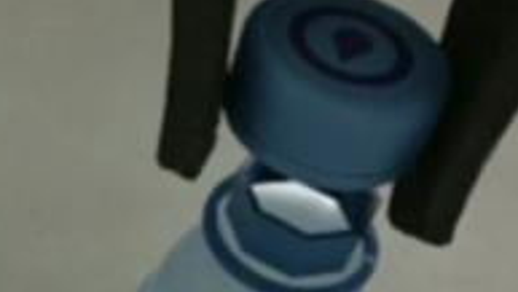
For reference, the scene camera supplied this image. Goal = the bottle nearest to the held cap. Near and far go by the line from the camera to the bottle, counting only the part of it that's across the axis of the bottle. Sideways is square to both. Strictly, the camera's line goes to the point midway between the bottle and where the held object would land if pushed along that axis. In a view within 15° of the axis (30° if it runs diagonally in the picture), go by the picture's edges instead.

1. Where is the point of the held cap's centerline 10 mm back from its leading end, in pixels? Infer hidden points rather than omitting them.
[342, 64]
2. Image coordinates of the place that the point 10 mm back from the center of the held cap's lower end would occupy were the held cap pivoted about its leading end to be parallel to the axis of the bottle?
[342, 64]
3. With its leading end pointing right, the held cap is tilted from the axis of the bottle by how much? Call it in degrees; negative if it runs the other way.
0
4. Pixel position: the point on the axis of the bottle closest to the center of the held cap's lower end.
[339, 117]
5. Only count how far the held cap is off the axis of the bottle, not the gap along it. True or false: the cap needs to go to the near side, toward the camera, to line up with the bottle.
False
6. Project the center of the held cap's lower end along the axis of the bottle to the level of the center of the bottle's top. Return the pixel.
[293, 186]
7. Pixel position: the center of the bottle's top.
[310, 185]
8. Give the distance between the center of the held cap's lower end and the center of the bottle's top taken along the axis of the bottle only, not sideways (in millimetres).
15.0 mm
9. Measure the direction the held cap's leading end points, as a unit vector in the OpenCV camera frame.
[-0.17, 0.58, 0.79]
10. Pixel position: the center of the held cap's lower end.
[321, 117]
